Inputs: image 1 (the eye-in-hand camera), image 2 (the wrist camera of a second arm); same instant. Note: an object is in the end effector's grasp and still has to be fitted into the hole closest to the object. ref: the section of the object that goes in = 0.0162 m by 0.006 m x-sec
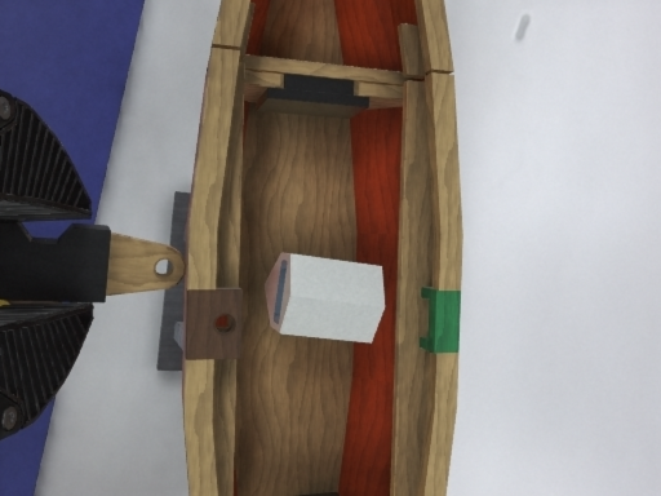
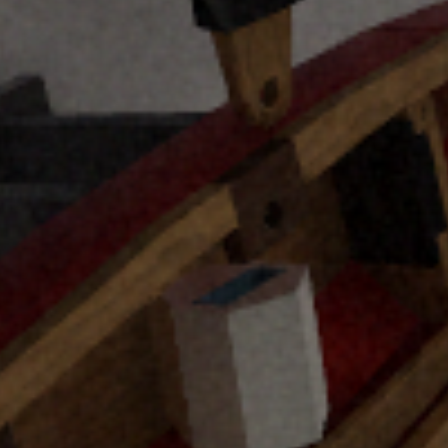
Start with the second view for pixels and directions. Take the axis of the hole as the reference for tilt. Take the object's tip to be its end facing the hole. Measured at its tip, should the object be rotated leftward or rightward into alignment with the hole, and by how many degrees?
Rightward, 3°
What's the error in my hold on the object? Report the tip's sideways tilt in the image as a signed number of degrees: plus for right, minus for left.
-3°
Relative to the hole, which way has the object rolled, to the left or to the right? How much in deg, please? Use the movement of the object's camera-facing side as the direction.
Left, 9°
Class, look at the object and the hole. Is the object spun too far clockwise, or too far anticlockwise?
clockwise
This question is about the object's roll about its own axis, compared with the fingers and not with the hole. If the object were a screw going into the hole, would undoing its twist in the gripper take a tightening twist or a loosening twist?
It would take a loosening twist of 12 degrees.
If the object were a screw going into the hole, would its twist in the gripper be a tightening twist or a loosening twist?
It would be a tightening twist of 12 degrees.
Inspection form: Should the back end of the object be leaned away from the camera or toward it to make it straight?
The back end should be leaned 8° away from the camera.
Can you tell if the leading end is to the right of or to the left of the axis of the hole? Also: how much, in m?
Right, 0.0113 m
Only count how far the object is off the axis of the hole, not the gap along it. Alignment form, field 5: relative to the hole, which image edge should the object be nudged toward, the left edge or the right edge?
Left edge
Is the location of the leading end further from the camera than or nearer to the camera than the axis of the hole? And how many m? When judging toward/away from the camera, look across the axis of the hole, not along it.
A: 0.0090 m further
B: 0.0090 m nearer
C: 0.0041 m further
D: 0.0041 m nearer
D
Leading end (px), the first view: (184, 267)
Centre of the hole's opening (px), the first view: (280, 291)
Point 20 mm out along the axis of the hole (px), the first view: (224, 284)
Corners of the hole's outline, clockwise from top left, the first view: (281, 265), (286, 266), (279, 318), (274, 315)
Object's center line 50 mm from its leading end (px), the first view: (11, 258)
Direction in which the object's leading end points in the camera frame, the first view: [0.91, 0.06, 0.40]
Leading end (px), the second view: (265, 122)
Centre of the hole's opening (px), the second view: (239, 286)
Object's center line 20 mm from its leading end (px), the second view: (253, 30)
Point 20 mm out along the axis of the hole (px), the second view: (224, 196)
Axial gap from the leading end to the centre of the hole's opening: 0.0348 m
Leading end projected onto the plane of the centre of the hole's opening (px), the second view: (293, 282)
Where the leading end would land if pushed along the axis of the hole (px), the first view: (289, 281)
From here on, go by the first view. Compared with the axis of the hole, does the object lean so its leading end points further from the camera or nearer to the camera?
Further
